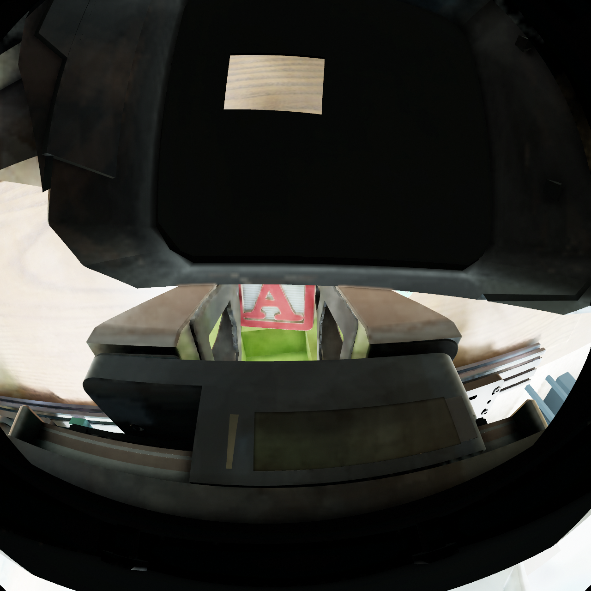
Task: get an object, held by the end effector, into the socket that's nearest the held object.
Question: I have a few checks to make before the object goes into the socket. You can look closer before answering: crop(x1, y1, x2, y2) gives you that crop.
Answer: crop(190, 270, 360, 440)
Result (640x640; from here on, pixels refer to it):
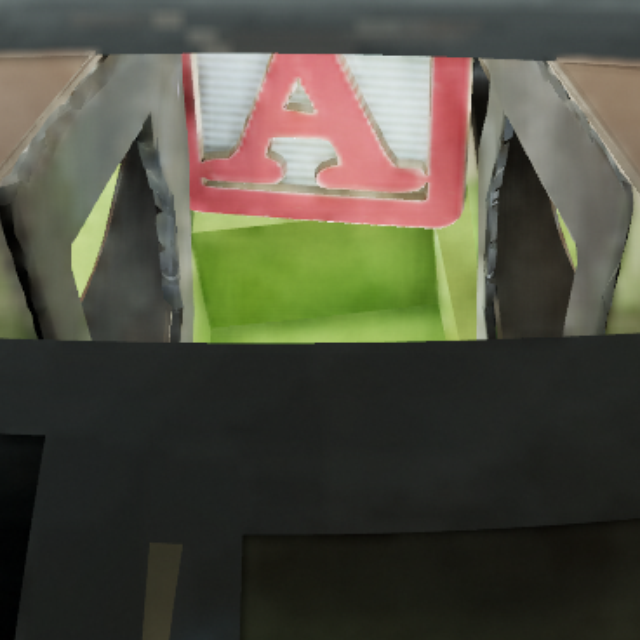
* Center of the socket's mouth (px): (312, 300)
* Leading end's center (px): (335, 144)
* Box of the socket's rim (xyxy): [169, 206, 467, 411]
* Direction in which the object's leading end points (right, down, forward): [-0.01, 0.87, 0.49]
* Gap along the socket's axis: 23.9 mm
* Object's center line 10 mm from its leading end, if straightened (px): (326, 65)
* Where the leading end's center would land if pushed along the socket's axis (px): (356, 305)
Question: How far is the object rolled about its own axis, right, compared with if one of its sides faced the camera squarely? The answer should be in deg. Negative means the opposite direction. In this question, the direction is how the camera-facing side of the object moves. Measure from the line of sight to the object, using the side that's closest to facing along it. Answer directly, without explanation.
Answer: -8
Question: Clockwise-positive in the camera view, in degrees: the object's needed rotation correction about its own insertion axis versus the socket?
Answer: -10°
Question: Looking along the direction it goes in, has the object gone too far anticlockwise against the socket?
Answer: No
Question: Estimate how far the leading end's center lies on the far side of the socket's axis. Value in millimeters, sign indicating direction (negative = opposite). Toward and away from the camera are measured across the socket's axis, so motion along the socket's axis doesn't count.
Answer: -2.3
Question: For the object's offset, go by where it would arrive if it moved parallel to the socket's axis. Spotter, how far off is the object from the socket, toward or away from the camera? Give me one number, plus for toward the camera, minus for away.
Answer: +2.3 mm
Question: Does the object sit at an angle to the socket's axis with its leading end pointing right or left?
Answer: Left
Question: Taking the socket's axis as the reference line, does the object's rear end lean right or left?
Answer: Right
